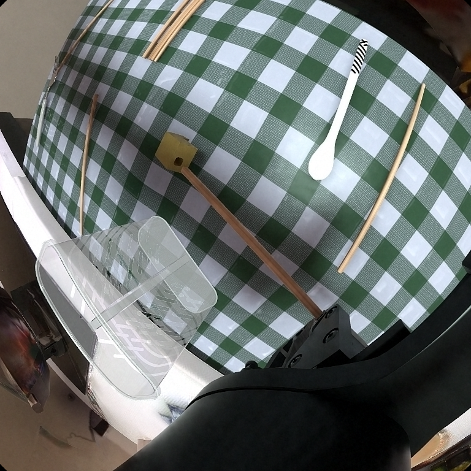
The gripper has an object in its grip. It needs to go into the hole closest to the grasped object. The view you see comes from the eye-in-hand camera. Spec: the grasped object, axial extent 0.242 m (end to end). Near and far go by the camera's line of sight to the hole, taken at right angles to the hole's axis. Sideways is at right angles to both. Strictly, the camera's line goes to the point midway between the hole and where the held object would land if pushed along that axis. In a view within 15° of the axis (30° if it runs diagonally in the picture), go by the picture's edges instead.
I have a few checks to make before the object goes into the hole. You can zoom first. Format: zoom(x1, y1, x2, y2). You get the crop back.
zoom(130, 110, 230, 210)
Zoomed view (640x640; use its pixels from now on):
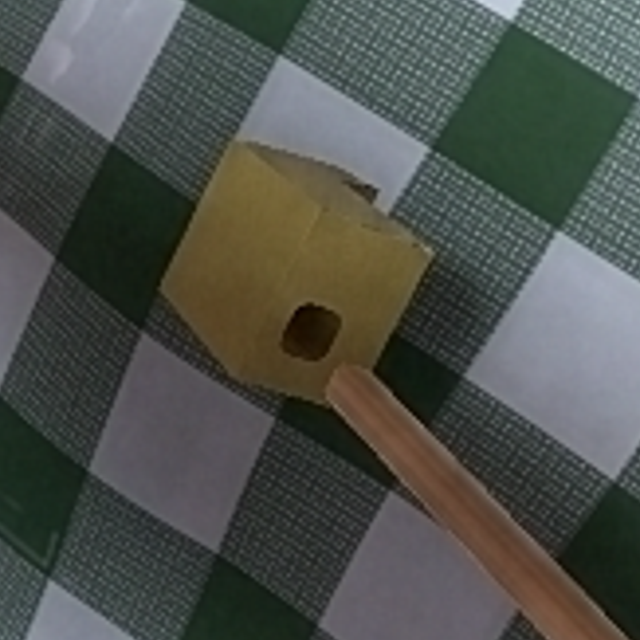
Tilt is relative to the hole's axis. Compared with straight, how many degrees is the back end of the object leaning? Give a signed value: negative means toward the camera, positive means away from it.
+12.4°
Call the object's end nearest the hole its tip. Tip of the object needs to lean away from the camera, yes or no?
Yes
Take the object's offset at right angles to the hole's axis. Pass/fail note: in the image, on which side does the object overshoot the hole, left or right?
Left
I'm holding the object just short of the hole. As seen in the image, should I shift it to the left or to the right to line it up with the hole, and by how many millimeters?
To the right, 1.4 mm
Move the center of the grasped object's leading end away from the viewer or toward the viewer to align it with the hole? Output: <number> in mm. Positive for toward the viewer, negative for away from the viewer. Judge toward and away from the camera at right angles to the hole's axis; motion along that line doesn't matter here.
-3.9
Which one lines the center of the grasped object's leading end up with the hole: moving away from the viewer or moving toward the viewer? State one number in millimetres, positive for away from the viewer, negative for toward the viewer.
3.9
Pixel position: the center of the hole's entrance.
[311, 332]
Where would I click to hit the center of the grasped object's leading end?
[343, 379]
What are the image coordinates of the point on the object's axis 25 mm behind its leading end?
[441, 483]
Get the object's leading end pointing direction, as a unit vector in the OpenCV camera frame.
[-0.63, -0.69, 0.36]
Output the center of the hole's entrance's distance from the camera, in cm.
22.4 cm
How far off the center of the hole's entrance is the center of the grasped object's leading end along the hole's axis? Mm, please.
20.8 mm
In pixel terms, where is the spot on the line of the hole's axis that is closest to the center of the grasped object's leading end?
[366, 388]
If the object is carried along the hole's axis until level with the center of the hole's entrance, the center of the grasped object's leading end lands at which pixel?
[289, 324]
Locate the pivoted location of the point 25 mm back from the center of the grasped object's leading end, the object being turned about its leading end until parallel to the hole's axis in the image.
[422, 460]
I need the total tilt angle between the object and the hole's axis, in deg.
12.5
